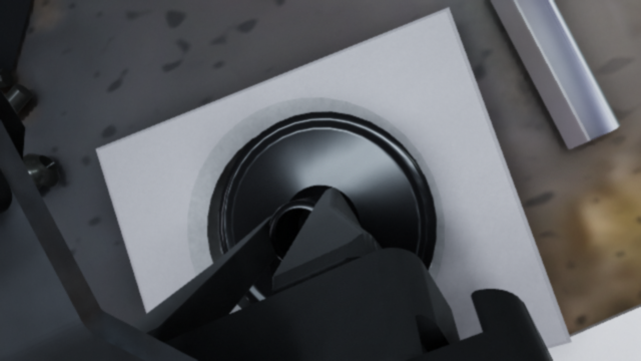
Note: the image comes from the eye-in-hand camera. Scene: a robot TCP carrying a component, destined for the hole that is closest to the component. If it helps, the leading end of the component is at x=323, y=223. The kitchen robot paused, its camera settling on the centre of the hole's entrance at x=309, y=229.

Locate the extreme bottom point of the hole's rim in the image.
x=309, y=339

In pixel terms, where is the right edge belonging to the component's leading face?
x=437, y=226

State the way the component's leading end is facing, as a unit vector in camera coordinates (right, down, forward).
[0.27, -0.04, 0.96]

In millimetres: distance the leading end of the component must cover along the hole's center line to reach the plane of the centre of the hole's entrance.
Unclear when looking along the axis: about 0 to 14 mm. A side view would settle it.

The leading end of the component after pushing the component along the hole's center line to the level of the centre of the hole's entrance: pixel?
x=325, y=223

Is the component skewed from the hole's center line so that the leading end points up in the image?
yes

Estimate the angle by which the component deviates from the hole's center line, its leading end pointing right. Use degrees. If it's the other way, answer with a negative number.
4

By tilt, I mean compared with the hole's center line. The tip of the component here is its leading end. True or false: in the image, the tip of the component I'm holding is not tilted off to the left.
True

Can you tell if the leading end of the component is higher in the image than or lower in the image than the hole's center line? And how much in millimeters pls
2.2 mm higher

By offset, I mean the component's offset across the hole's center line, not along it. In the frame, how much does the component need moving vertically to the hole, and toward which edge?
2.2 mm, toward the bottom edge
